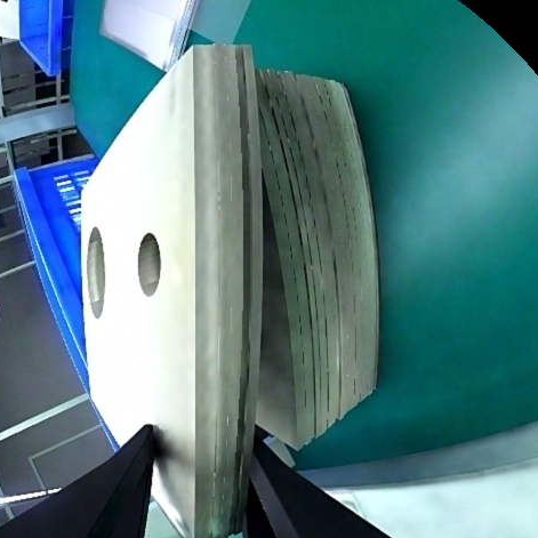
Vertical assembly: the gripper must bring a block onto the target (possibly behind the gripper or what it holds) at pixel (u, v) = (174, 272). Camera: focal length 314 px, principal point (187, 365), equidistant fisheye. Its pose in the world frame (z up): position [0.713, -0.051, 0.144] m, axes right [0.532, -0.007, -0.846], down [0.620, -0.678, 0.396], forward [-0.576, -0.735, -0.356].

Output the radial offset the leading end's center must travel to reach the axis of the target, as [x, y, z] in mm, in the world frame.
[-16.5, -7.3, 0.0]
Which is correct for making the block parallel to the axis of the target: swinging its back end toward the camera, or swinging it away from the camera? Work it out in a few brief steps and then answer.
If it were straight, the block would be seen about 71° from end-on
It's seen about 70° from end-on
Its back end leans 71 - 70 = 1° toward the camera, so its leading end points away from the camera
So: away
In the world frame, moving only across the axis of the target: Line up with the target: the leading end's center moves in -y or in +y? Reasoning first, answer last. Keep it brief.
Move down in the image ≈ -3.3 mm, along [0.57, -0.82, 0.00]
Move away from the camera ≈ 17.7 mm, along [-0.82, -0.57, 0.00]
y: -3.3 × -0.82 + 17.7 × -0.57 = -7.4 mm
So: -y
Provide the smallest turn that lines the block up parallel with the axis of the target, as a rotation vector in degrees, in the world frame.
[14, 8, 0]
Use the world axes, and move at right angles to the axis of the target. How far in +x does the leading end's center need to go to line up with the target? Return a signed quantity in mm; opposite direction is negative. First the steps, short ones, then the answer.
Move down in the image ≈ -3.3 mm, along [0.57, -0.82, 0.00]
Move away from the camera ≈ 17.7 mm, along [-0.82, -0.57, 0.00]
x: -3.3 × 0.57 + 17.7 × -0.82 = -16.4 mm
So: -16.4
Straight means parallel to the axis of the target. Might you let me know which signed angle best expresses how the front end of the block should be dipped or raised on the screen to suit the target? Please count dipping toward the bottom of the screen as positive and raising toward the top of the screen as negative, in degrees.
-16°
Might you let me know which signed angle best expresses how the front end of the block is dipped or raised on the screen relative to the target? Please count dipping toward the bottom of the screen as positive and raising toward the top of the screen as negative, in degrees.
+16°
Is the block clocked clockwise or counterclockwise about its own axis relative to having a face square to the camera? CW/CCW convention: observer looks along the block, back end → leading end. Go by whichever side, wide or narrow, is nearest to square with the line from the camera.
clockwise
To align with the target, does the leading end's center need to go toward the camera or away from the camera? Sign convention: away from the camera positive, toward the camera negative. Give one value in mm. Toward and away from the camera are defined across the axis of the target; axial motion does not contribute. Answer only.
+17.7
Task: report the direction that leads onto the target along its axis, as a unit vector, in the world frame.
[0.00, 0.00, -1.00]
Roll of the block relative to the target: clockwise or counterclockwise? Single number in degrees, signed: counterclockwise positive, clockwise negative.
+2
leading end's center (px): (145, 288)
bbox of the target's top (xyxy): [102, 65, 298, 452]
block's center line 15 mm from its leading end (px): (116, 290)
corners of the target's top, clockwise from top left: (102, 179), (233, 65), (298, 452), (153, 357)
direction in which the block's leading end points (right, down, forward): [0.89, -0.13, 0.44]
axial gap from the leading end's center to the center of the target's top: 25.9 mm
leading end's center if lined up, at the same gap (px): (133, 286)
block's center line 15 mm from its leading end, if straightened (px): (118, 298)
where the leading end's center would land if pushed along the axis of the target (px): (189, 274)
